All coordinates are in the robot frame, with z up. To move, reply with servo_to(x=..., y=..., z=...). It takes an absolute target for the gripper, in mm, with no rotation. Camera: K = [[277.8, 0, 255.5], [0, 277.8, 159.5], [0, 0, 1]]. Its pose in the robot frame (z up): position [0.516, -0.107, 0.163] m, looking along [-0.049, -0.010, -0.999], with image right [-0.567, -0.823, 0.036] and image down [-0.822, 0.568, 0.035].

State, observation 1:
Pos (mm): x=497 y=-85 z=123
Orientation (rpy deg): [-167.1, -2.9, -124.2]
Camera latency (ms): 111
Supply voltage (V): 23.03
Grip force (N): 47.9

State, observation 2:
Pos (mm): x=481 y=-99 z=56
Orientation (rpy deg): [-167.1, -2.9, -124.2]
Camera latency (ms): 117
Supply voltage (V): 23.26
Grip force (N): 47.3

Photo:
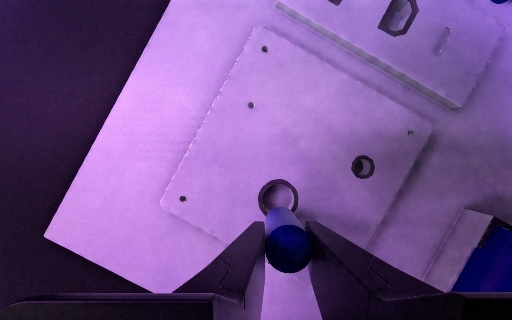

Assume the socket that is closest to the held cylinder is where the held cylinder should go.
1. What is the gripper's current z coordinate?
56 mm
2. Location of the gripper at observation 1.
x=497 y=-85 z=123
